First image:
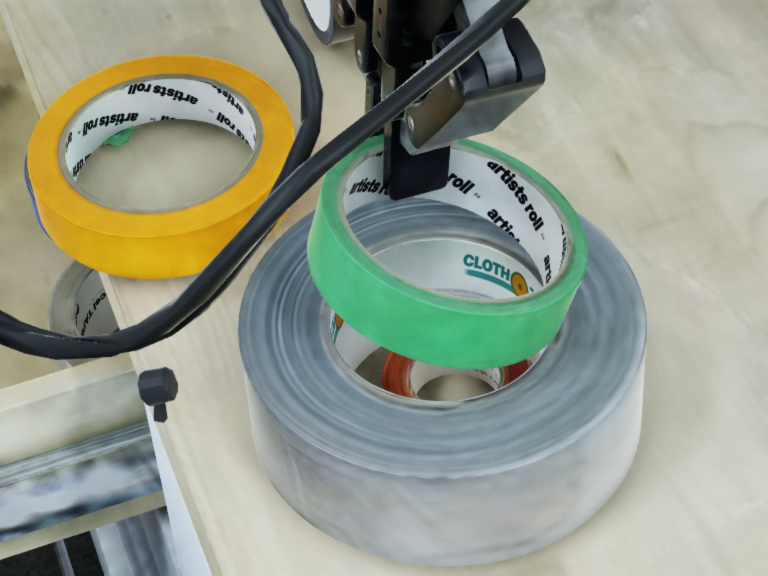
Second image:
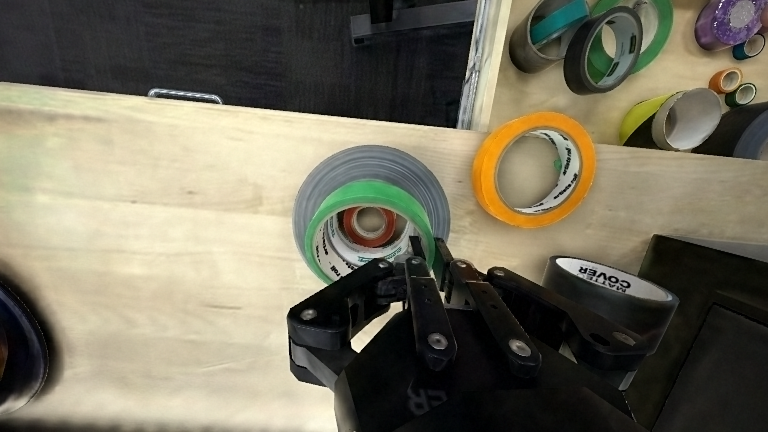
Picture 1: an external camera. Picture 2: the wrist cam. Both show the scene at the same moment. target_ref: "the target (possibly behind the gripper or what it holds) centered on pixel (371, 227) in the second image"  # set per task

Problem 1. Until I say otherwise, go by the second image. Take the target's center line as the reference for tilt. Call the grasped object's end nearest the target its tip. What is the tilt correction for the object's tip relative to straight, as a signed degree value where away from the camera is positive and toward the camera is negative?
+17.0°

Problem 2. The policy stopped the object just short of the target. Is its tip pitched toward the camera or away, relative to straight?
Its tip is pitched toward the camera.

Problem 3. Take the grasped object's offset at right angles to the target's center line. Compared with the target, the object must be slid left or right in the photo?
Left

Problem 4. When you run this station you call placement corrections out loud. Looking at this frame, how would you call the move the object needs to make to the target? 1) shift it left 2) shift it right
1

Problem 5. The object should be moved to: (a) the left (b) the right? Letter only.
a

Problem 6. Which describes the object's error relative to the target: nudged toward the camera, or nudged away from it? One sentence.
It's nudged toward the camera.
